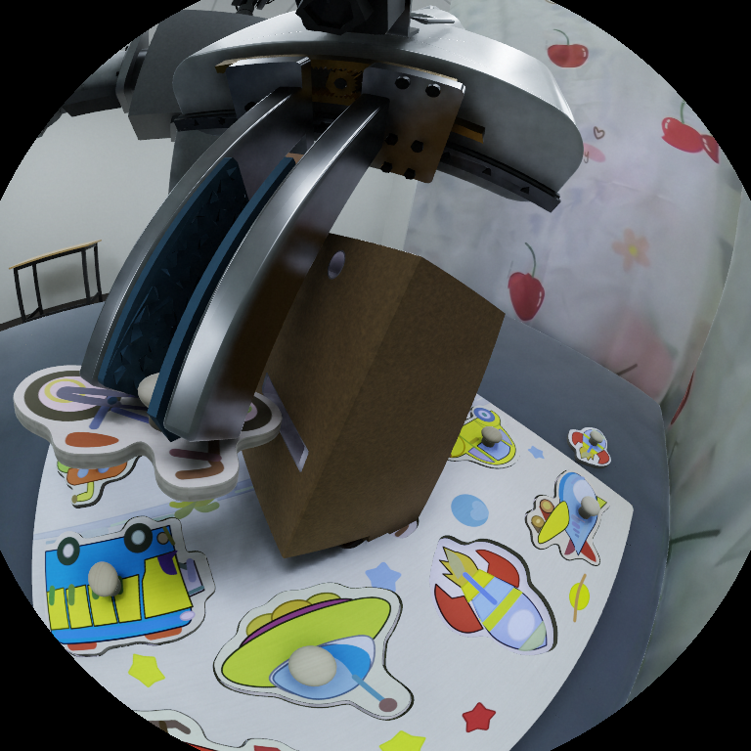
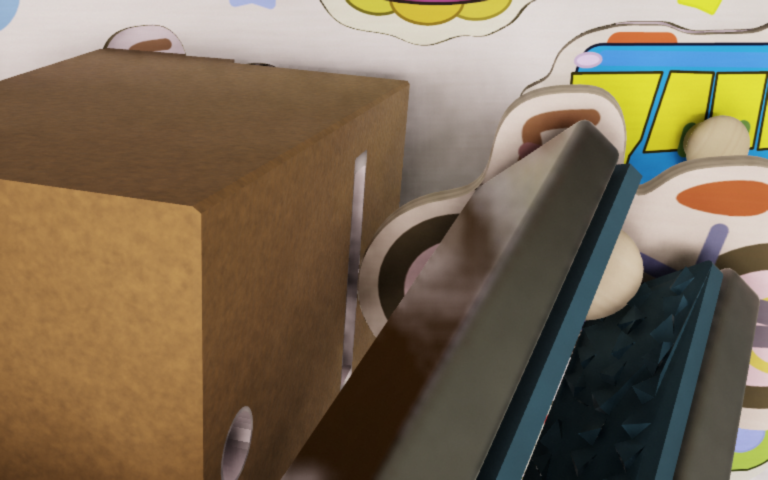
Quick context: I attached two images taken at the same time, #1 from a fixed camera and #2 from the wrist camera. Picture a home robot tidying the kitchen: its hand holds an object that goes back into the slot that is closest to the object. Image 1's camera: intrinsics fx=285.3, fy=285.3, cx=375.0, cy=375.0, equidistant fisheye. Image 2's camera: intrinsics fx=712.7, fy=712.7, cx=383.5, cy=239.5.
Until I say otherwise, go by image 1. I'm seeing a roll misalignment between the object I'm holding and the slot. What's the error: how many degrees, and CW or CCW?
9° CCW

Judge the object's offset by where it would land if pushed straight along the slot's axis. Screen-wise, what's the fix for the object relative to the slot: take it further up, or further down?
Take it further down on the screen.

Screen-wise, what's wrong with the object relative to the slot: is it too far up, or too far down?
It's too far up on the screen.

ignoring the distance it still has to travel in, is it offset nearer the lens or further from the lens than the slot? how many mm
nearer the lens, 1.7 mm
